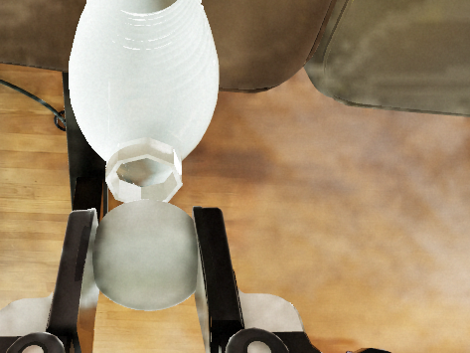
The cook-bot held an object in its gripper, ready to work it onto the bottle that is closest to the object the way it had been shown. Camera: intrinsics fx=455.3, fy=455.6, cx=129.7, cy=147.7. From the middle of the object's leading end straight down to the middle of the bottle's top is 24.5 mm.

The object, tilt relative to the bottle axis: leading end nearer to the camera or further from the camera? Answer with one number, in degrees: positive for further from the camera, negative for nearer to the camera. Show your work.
If it were straight, the object would be seen about 54° from end-on
It's seen about 40° from end-on
Its back end leans 54 - 40 = 14° nearer to the camera, so its leading end points further from the camera
Final answer: 14

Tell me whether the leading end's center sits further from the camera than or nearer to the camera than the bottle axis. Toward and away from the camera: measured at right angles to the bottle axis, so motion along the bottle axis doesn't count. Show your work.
Leading end at [147, 242], bottle at [143, 182]
Gap along the axis ≈ 24.5 mm
Pushed straight on, it lands at [146, 179]
Its miss has a component of 3.7 px nearer to the camera
Scale that way ≈ 2.18 px/mm
Offset = 3.7 / 2.18 = 1.7 mm
Final answer: nearer

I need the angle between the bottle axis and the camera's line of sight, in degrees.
46°

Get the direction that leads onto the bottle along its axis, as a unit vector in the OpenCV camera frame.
[0.01, -0.67, 0.74]

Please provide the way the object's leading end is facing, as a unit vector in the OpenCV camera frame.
[0.04, -0.48, 0.88]

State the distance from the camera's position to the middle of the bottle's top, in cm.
14.7 cm

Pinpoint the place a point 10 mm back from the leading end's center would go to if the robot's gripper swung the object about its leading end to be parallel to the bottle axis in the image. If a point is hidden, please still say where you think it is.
[148, 273]

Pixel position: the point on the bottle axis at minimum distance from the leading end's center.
[144, 246]
